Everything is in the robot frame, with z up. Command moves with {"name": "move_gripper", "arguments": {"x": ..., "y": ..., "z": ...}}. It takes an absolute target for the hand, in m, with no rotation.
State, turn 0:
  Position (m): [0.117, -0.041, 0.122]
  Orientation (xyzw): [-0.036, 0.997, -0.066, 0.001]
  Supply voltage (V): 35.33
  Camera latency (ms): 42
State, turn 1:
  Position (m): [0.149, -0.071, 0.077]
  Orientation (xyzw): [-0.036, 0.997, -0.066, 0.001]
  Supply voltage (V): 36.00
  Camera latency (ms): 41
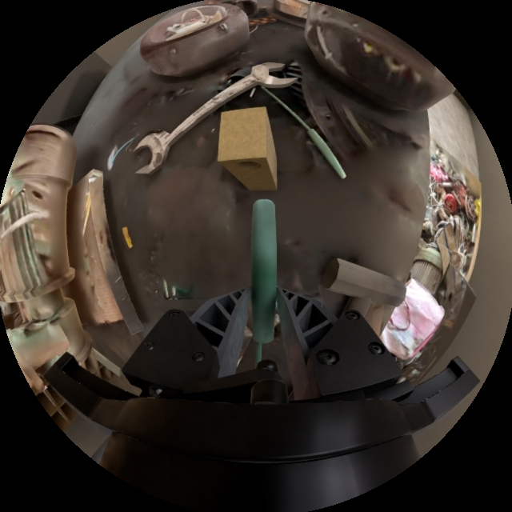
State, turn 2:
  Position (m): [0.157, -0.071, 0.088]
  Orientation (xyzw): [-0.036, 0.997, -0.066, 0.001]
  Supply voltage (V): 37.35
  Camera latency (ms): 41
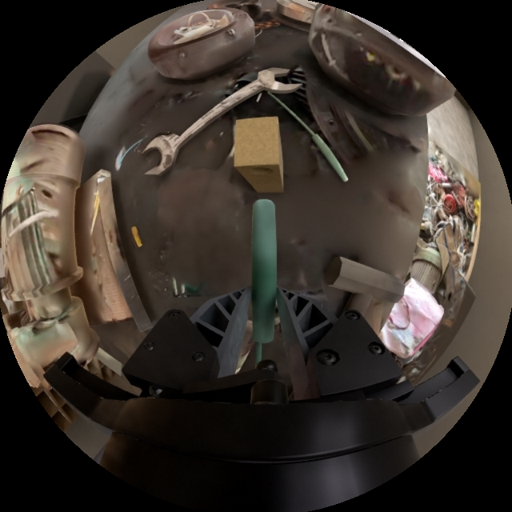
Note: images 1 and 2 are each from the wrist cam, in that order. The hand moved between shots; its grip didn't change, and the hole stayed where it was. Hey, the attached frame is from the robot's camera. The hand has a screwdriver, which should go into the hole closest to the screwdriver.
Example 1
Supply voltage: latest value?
37.35 V
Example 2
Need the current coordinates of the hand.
[0.157, -0.071, 0.088]
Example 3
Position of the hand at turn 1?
[0.149, -0.071, 0.077]
